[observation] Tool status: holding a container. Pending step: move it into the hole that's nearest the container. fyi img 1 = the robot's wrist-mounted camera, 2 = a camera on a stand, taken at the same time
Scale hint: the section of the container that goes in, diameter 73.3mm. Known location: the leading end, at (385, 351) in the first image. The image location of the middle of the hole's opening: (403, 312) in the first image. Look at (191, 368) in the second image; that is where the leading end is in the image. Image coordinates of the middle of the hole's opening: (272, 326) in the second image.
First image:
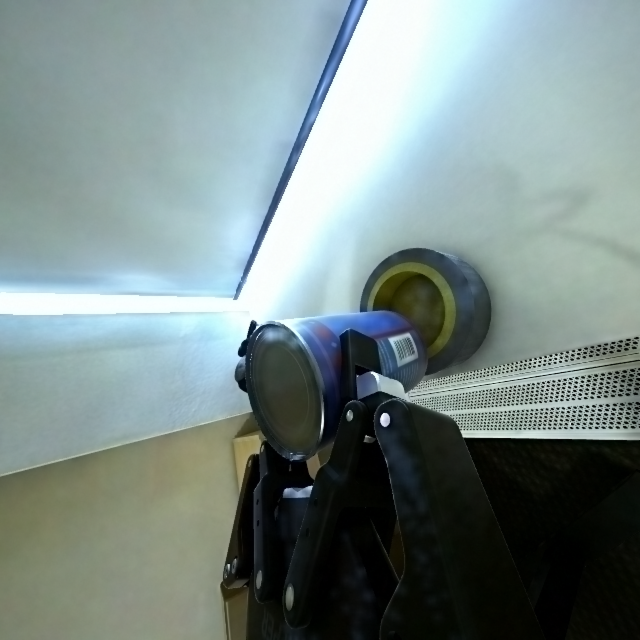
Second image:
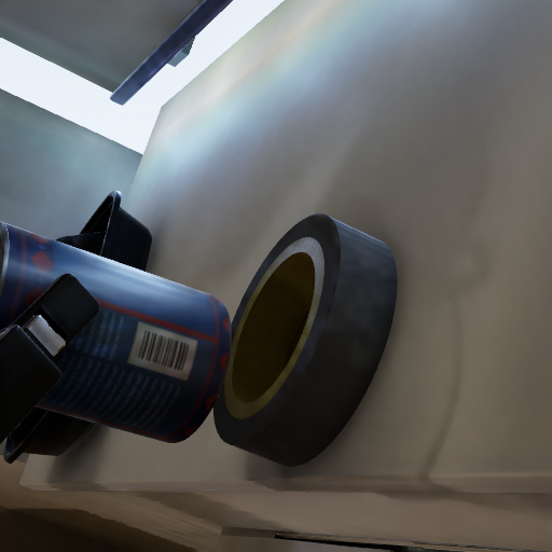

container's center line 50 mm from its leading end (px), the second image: (98, 339)
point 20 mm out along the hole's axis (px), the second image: (236, 311)
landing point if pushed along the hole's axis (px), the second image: (242, 389)
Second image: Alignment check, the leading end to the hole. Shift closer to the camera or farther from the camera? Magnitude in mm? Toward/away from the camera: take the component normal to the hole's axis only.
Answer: closer, 4 mm
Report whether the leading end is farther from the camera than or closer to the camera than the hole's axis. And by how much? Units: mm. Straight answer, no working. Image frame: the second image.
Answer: farther, 4 mm
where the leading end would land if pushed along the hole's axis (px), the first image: (405, 348)
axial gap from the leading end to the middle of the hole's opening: 28 mm
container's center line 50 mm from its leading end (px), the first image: (350, 363)
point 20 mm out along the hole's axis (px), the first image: (389, 313)
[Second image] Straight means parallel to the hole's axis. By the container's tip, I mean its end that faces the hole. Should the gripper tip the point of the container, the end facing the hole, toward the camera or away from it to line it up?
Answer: Toward the camera
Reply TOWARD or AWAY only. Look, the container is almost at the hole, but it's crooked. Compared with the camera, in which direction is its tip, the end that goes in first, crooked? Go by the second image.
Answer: AWAY
